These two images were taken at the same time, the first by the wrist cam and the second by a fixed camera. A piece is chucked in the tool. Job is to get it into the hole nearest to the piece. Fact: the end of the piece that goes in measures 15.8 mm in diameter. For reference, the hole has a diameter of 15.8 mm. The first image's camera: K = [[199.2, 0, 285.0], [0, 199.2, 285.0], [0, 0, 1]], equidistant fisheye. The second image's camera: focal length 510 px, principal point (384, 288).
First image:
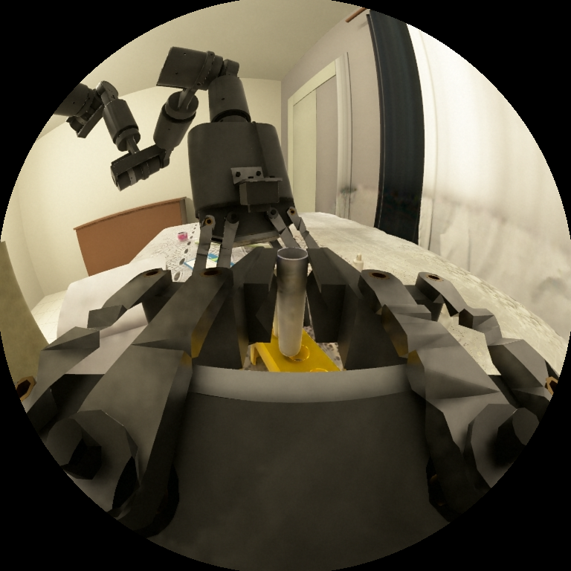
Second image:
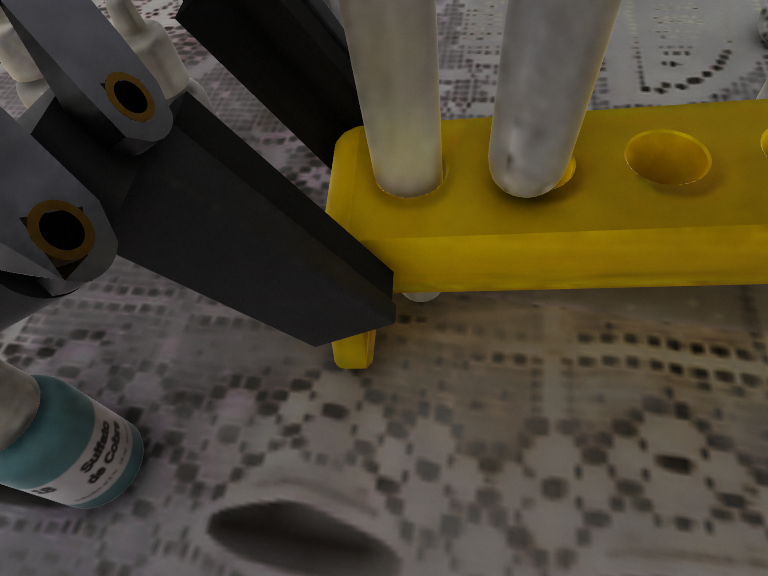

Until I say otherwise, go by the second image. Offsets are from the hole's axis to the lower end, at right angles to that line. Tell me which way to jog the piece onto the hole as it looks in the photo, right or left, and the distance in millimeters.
Right, 2 millimeters
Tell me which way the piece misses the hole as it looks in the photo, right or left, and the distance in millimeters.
Left, 2 millimeters
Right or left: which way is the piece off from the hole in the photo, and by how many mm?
Left, 2 mm
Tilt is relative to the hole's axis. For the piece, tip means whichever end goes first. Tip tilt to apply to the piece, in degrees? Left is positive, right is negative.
-3.1°
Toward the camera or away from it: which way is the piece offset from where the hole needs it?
Toward
